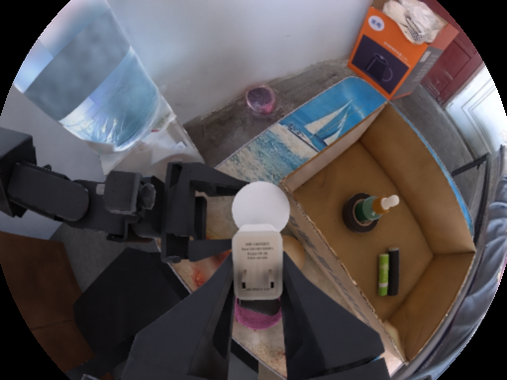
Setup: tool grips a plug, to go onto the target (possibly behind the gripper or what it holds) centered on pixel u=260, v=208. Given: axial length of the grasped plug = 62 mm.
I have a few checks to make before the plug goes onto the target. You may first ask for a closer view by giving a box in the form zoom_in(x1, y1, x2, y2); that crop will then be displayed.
zoom_in(160, 110, 380, 330)
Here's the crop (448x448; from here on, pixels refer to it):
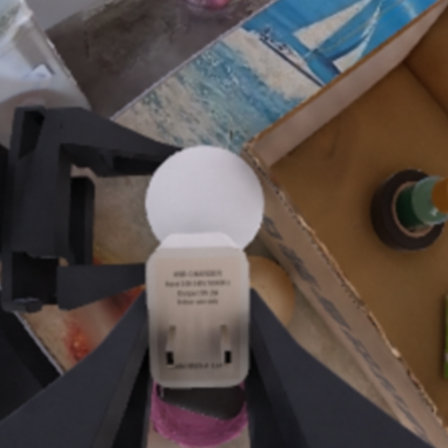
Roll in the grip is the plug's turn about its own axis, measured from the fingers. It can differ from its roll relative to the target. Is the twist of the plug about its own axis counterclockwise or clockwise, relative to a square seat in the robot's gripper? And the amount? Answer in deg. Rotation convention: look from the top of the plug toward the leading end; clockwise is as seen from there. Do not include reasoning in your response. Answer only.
Counterclockwise, 1 degree
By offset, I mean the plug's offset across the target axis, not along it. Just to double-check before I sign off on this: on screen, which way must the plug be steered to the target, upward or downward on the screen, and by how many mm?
Upward, 34.0 mm
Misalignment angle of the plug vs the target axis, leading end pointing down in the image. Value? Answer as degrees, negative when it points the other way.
-9
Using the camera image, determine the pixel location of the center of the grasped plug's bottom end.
x=198, y=283
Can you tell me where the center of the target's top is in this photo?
x=204, y=201
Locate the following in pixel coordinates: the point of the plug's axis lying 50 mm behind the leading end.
x=198, y=324
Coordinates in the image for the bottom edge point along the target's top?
x=205, y=261
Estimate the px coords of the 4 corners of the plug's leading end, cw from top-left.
x=162, y=233, x=231, y=231, x=232, y=330, x=165, y=332
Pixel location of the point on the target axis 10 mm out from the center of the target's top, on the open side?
x=205, y=197
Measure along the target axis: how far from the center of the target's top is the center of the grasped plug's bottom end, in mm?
Unclear when looking along the axis: probably 0 to 15 mm. A look from the side would settle it.
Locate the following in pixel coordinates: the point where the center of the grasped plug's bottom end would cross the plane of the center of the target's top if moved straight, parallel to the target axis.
x=198, y=282
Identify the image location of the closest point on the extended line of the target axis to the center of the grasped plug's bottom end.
x=205, y=196
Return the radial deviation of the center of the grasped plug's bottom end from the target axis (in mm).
34.1 mm
